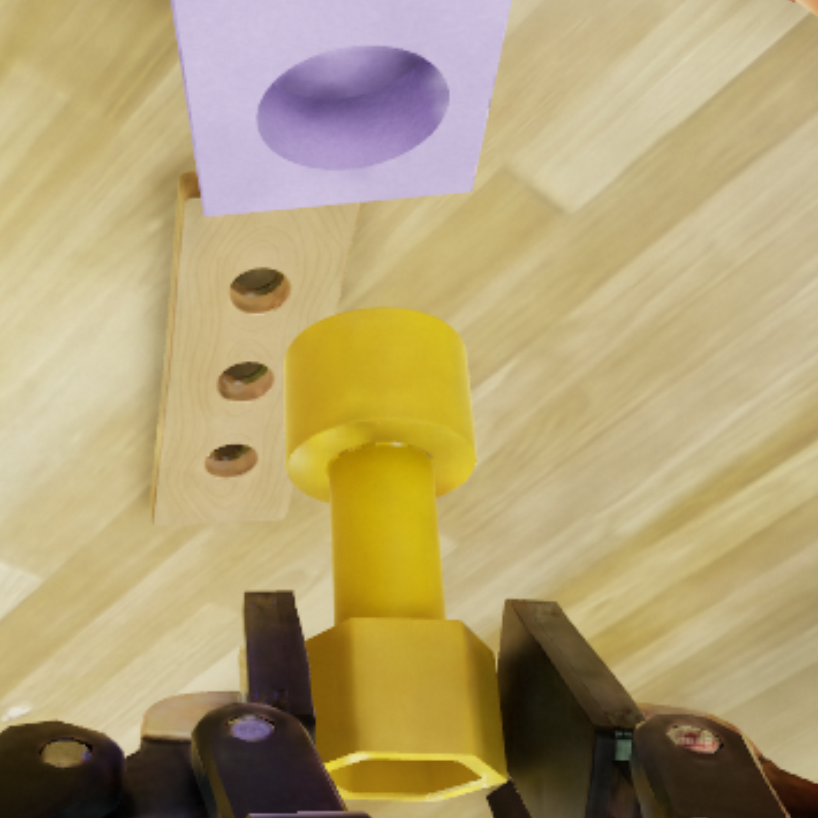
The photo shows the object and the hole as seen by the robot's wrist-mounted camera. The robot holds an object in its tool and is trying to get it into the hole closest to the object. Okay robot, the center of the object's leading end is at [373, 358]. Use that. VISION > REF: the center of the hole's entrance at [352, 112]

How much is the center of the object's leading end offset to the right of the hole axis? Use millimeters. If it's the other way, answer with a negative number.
-1.2

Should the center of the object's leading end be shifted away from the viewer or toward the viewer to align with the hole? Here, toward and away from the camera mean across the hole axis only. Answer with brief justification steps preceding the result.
Leading end at [373, 358], hole at [352, 112]
Gap along the axis ≈ 35.6 mm
Pushed straight in, it lands at [351, 171]
Its miss has a component of 58.2 px away from the viewer
Scale that way ≈ 3.66 px/mm
Offset = 58.2 / 3.66 = 15.9 mm
So: Toward

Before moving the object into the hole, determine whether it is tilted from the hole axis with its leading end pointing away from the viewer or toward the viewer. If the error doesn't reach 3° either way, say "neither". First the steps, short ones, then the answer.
If it were straight, the object would be seen about 64° from end-on
It's seen about 57° from end-on
Its tail end leans 64 - 57 = 7° toward the viewer, so its leading end points away from the viewer
So: Away
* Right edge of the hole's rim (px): [450, 96]
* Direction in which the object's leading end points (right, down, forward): [0.03, -0.87, 0.49]
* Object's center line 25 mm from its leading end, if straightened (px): [391, 507]
